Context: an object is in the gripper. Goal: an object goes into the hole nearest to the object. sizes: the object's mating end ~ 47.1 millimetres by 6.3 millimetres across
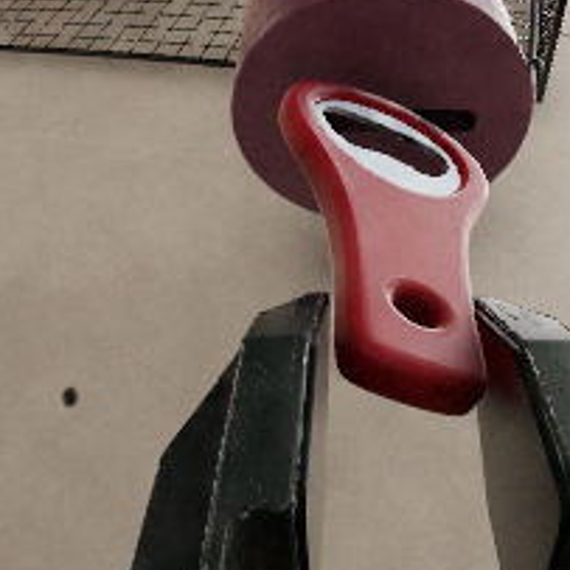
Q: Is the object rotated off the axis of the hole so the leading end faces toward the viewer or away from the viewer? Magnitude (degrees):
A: 17° away

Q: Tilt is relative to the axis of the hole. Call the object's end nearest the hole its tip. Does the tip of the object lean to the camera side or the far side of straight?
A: It leans to the far side, by 17°.

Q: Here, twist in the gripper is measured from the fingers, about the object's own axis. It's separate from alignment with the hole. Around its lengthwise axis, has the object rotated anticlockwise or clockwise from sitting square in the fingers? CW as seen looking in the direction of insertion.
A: Clockwise

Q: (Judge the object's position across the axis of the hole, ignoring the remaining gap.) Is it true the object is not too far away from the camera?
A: Yes

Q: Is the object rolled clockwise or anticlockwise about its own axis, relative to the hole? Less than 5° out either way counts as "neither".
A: Clockwise

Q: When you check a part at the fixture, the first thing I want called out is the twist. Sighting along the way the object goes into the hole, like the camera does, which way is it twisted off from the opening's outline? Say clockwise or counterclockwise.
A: clockwise
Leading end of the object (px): [380, 105]
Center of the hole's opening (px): [384, 120]
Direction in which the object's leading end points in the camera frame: [0.01, -0.54, 0.84]
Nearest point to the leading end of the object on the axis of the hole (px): [386, 139]
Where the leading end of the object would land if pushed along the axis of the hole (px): [378, 87]
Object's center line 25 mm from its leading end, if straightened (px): [388, 177]
